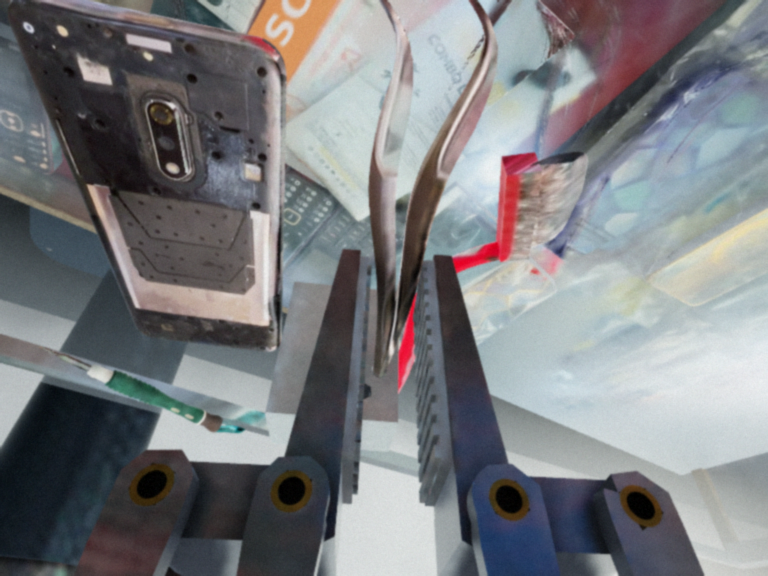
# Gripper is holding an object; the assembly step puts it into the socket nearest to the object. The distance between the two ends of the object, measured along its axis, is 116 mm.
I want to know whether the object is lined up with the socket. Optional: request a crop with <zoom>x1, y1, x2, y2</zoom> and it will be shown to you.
<zoom>320, 310, 460, 450</zoom>
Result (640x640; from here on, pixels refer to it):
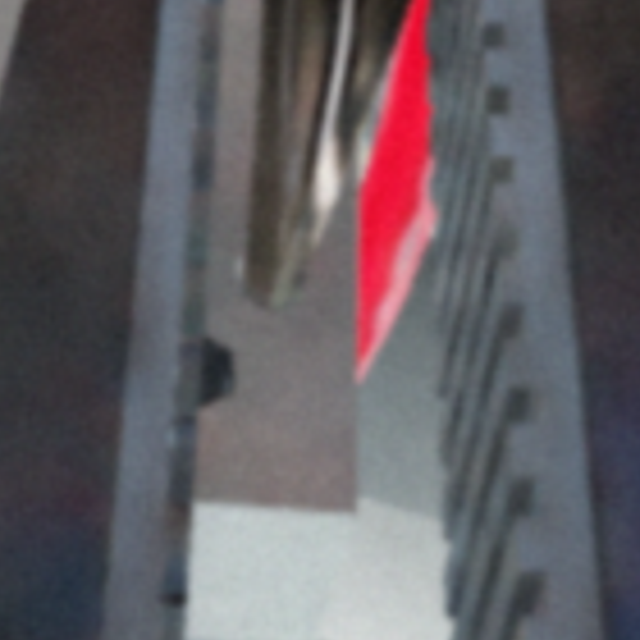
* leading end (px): (270, 281)
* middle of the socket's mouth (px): (189, 370)
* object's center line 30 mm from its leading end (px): (313, 48)
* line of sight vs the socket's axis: 27 deg
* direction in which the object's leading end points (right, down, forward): [-0.10, 0.66, 0.75]
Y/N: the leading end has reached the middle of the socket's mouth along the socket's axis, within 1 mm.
no
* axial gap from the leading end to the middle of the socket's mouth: 20 mm
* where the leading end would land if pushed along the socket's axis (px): (245, 399)
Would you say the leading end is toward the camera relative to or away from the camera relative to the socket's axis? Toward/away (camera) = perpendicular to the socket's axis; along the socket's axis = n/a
toward
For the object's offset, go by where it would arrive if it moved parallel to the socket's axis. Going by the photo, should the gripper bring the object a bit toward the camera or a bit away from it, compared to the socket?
A bit away from the camera, 2 mm.
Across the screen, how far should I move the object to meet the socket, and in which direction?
5 mm to the left
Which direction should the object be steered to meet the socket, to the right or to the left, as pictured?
It should be steered to the left.
